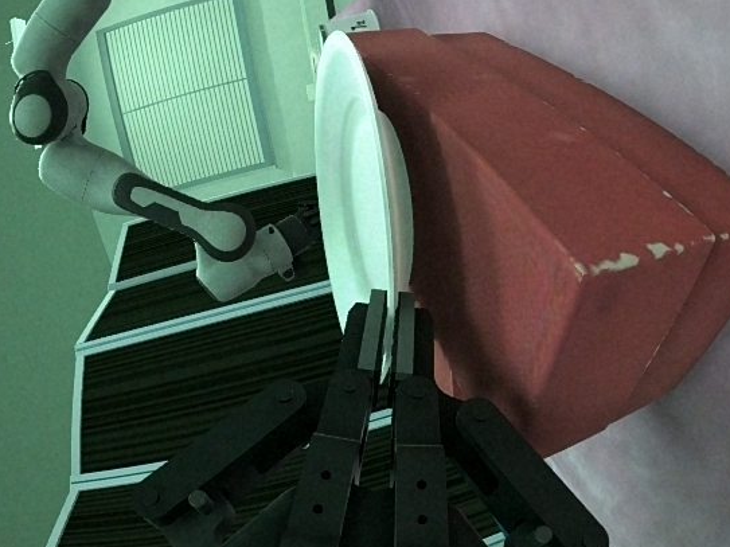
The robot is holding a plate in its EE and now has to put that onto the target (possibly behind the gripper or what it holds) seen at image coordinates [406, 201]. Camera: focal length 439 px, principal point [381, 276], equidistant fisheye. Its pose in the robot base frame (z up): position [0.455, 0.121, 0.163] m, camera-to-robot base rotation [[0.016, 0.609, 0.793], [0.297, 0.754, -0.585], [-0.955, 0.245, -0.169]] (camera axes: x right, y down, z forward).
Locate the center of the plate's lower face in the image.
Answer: [381, 205]

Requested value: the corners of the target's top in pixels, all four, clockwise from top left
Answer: [340, 33], [588, 265], [502, 477], [357, 186]

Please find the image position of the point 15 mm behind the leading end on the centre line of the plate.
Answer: [352, 209]

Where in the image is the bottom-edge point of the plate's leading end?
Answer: [392, 302]

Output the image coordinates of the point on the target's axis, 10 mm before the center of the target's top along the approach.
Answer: [386, 205]

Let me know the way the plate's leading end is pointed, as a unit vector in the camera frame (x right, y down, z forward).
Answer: [0.96, -0.14, 0.23]

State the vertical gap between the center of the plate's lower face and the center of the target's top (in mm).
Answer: 9.3

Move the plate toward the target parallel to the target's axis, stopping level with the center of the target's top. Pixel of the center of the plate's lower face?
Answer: [398, 202]

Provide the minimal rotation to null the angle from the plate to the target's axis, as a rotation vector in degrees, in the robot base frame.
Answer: [-3, 7, 0]

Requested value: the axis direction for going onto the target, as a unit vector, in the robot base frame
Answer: [0.00, 0.00, -1.00]

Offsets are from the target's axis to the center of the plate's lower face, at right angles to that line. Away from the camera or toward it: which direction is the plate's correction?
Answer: Toward the camera.

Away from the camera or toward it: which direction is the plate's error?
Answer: Away from the camera.

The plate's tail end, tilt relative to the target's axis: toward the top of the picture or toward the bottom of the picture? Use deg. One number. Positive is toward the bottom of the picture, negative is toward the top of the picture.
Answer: -7

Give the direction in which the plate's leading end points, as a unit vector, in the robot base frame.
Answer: [0.11, 0.05, -0.99]

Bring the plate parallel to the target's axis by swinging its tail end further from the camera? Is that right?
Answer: Yes

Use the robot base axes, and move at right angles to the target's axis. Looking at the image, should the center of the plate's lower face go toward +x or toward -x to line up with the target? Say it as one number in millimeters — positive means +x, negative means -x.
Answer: -10.4
